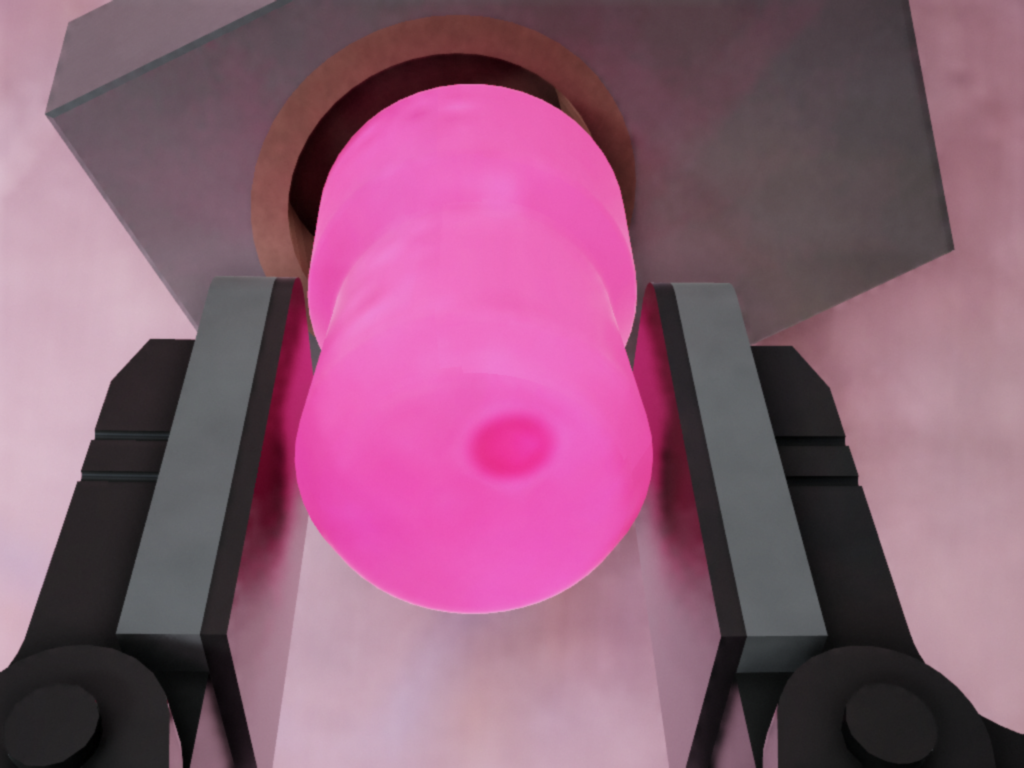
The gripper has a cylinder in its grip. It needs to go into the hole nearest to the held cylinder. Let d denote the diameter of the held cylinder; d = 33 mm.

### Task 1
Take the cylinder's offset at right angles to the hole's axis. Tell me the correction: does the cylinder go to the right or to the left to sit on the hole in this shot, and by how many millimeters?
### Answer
To the left, 1.7 millimeters

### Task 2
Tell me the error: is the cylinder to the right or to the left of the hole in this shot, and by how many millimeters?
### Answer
To the right, 1.7 millimeters

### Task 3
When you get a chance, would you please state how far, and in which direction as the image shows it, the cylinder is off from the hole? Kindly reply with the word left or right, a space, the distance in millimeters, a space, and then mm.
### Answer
right 1.7 mm

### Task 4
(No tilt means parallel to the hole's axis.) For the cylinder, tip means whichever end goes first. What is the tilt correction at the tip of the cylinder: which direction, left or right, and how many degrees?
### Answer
Left, 10°

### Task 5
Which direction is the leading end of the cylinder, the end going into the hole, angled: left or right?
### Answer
right

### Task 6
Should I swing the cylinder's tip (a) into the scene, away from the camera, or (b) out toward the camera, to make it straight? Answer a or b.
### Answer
b

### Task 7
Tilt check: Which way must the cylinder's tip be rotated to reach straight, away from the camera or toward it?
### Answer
The tip must be rotated 4° toward the camera.

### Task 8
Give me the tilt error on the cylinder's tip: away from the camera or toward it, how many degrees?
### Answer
Away from the camera, 4°
